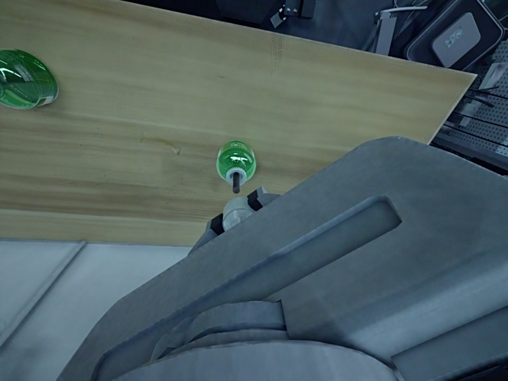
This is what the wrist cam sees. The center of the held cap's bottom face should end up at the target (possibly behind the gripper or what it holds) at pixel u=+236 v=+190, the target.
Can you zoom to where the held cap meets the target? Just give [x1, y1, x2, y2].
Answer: [190, 170, 290, 270]
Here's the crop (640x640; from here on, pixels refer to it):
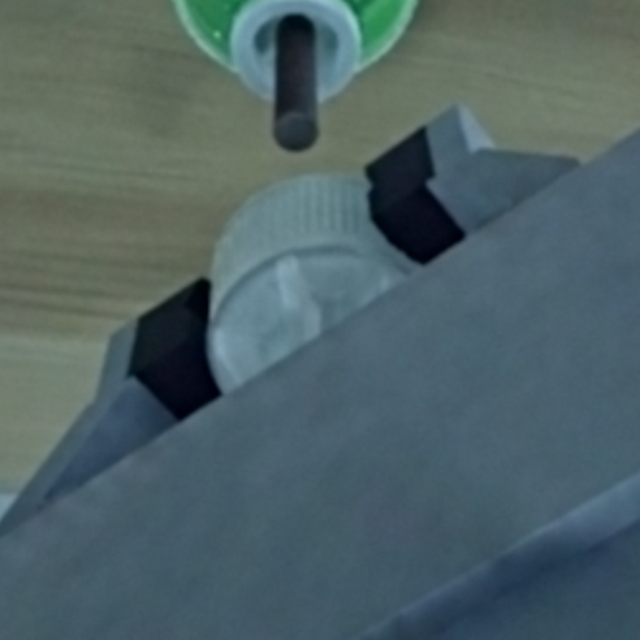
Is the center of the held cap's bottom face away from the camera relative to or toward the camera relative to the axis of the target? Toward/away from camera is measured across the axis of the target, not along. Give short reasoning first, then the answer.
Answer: Leading end at (324, 270), target at (296, 134)
Gap along the axis ≈ 27.5 mm
Pushed straight on, it lands at (321, 150)
Its miss has a component of 16.4 px away from the camera
Scale that way ≈ 5.6 px/mm
Offset = 16.4 / 5.6 = 2.9 mm
So: away
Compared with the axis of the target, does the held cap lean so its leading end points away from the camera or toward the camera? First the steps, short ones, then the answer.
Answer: If it were straight, the held cap would be seen about 40° from end-on
It's seen about 31° from end-on
Its rear end leans 40 - 31 = 9° toward the camera, so its leading end points away from the camera
So: away
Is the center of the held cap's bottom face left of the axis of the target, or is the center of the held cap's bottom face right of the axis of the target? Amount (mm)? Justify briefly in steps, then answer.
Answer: Leading end at (324, 270), target at (296, 134)
Gap along the axis ≈ 27.5 mm
Pushed straight on, it lands at (321, 150)
Its miss has a component of 24.8 px right
Scale that way ≈ 6.79 px/mm
Offset = 24.8 / 6.79 = 3.7 mm
So: right, 3.7 mm
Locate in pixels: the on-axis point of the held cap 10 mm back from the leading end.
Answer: (325, 313)
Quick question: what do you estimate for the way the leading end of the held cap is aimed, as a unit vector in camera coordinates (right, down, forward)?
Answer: [-0.08, -0.42, 0.91]
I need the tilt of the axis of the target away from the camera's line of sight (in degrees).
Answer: 34 degrees
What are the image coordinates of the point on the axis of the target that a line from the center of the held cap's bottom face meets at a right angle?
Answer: (295, 253)
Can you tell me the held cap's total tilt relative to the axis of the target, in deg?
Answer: 9 degrees
